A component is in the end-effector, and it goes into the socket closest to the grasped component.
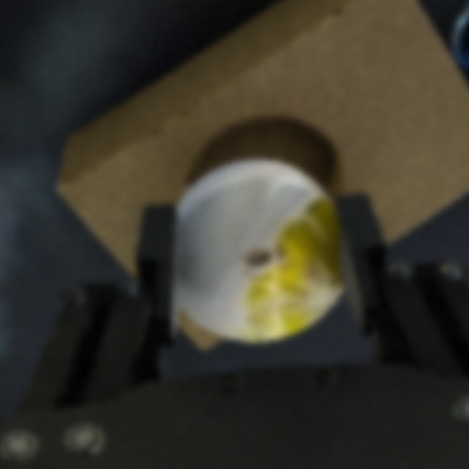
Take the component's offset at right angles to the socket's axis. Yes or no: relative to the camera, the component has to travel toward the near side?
Yes
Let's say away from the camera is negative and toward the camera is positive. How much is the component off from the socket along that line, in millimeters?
-2 mm
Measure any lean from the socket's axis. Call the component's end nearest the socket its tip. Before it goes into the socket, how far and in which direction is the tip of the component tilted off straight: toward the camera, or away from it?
15° away from the camera
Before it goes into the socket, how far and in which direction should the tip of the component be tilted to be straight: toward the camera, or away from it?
15° toward the camera
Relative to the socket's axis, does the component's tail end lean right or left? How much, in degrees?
0°
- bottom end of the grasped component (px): x=254, y=238
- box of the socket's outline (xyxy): [186, 115, 344, 250]
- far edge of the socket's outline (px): x=281, y=249
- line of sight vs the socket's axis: 31°
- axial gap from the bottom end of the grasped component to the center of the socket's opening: 20 mm
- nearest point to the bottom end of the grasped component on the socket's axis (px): x=276, y=225
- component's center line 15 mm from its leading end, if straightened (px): x=262, y=273
